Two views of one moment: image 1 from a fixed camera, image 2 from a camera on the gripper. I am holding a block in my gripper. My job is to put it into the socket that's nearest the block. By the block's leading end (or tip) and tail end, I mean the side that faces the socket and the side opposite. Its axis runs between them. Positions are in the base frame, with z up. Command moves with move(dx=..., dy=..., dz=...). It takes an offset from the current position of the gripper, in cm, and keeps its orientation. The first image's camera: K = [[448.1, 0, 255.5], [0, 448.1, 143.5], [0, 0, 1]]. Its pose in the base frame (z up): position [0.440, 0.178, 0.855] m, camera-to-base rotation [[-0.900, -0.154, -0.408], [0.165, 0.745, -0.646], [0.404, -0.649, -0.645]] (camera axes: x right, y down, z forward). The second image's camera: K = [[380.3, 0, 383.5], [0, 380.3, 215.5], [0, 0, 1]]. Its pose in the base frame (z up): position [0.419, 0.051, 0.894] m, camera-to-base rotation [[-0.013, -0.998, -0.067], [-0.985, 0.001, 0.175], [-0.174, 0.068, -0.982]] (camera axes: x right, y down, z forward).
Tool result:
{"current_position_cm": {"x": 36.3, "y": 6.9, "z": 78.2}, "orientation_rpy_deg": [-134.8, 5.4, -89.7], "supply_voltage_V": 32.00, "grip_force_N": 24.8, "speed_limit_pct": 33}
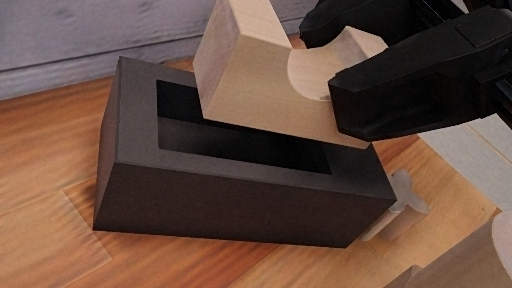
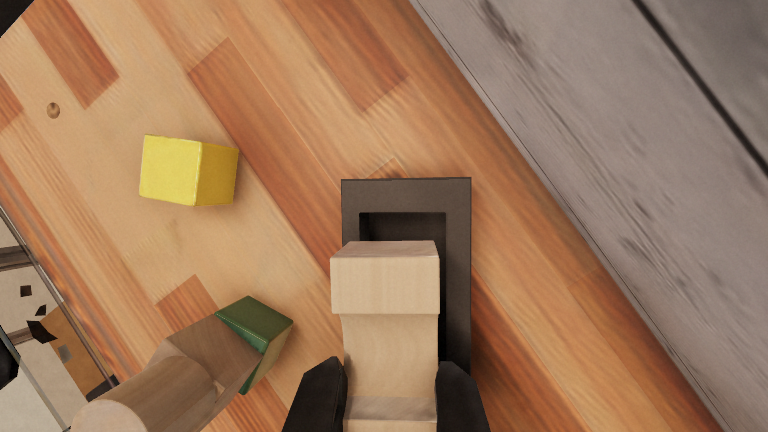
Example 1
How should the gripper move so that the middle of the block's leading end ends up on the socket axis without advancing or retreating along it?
move(dx=0.7, dy=-0.2, dz=0.0)
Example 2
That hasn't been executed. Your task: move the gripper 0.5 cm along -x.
move(dx=-0.5, dy=0.0, dz=0.0)
